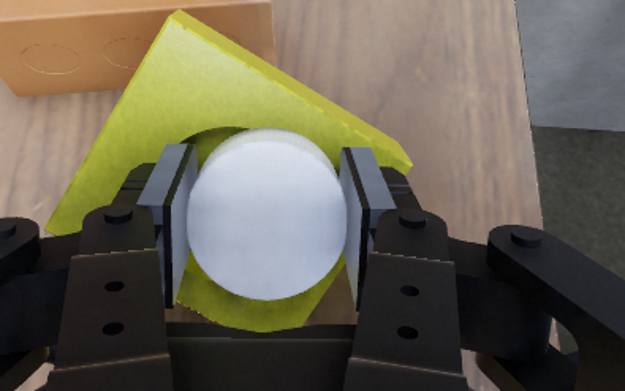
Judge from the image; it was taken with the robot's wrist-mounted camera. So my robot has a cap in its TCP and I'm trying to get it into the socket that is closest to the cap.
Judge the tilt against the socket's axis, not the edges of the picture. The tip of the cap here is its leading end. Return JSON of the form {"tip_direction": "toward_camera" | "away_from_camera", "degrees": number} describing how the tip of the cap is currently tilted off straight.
{"tip_direction": "away_from_camera", "degrees": 6}
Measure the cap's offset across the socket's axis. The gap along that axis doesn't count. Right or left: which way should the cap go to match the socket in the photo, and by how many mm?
Left, 9.2 mm
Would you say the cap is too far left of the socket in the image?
No
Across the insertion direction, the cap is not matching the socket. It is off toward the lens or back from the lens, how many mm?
Toward the lens, 4.2 mm.
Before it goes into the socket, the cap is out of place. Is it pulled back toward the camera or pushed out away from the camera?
Pulled back
